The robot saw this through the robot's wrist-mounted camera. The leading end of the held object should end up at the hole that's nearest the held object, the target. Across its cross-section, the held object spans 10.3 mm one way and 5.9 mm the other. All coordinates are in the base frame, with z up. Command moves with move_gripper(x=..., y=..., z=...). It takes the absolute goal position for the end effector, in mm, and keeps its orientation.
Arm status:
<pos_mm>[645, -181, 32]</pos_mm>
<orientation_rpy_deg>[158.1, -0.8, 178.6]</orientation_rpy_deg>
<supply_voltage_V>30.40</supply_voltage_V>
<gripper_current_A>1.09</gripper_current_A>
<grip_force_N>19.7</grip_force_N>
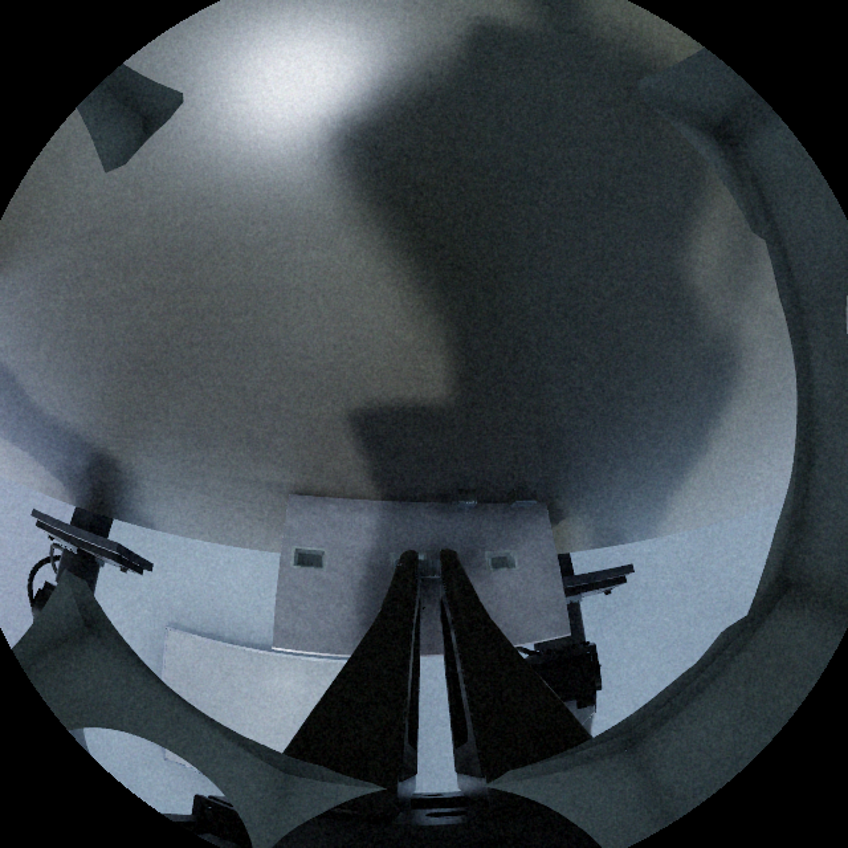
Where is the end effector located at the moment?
[645, -181, 32]
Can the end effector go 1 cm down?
move_gripper(x=645, y=-181, z=22)
